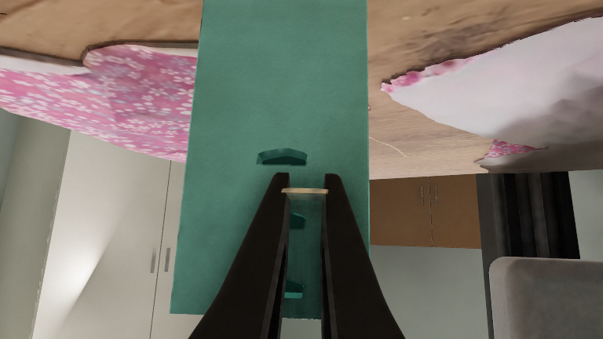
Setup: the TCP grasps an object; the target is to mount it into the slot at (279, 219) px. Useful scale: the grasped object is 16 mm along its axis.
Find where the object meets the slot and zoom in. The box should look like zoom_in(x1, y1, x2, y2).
zoom_in(220, 130, 380, 290)
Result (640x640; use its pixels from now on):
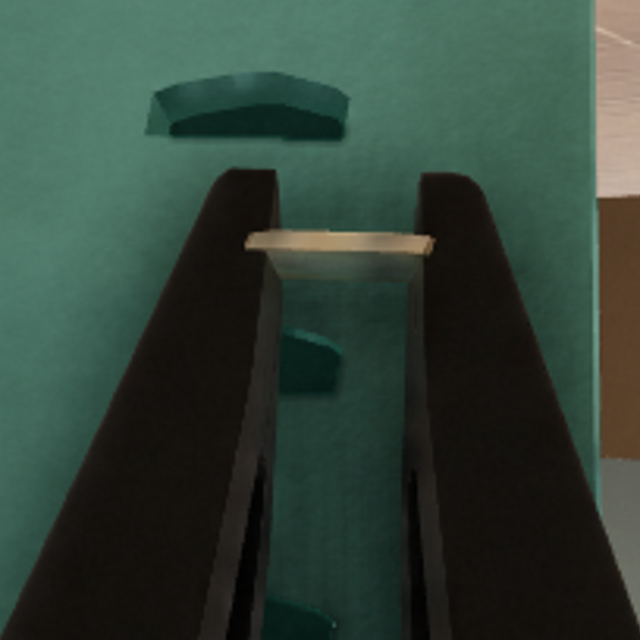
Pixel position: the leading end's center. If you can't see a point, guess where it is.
(340, 271)
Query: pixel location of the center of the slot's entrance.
(236, 355)
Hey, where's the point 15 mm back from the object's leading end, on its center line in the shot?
(339, 241)
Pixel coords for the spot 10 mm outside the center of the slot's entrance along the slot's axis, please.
(221, 345)
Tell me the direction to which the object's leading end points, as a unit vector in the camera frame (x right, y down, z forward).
[0.02, 0.19, 0.98]
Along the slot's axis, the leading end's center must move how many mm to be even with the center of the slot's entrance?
Can't tell exactly from nearly end-on: about 3 to 14 mm. A side view would settle it.
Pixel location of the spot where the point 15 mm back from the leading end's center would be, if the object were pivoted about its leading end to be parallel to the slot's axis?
(336, 235)
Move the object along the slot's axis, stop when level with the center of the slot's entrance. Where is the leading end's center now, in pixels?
(342, 289)
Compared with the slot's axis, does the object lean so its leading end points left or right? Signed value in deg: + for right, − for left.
0
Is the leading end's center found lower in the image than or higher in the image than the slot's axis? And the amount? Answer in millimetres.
higher, 4.6 mm
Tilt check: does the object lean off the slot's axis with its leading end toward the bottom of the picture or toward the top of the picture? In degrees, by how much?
up, 1°
